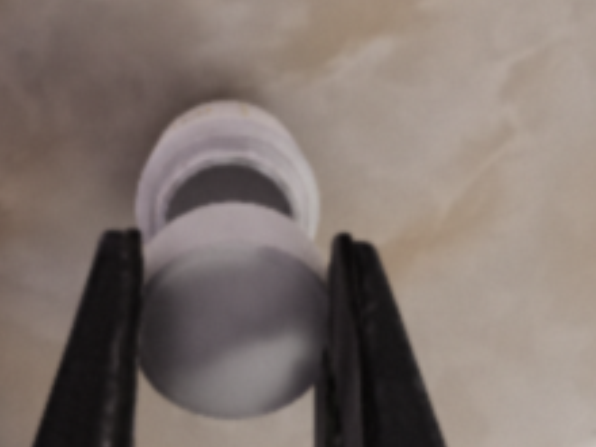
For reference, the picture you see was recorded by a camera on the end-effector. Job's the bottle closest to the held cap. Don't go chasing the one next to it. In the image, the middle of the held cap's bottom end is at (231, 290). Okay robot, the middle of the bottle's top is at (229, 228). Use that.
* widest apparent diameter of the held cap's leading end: 193 px
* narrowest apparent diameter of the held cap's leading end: 169 px
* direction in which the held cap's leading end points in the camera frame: [-0.05, -0.37, 0.93]
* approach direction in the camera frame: [-0.04, -0.16, 0.99]
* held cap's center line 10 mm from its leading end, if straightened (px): (232, 310)
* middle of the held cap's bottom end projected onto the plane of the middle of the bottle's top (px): (230, 260)

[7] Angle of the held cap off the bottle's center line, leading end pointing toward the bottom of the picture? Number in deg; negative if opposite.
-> -13

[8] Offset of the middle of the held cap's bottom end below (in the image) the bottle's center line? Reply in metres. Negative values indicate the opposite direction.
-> 0.0053

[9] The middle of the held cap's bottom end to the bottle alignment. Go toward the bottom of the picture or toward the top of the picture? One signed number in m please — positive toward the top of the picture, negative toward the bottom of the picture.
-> 0.0053

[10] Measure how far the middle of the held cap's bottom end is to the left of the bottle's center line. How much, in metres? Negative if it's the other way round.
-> -0.0002
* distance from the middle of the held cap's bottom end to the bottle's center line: 0.0053 m
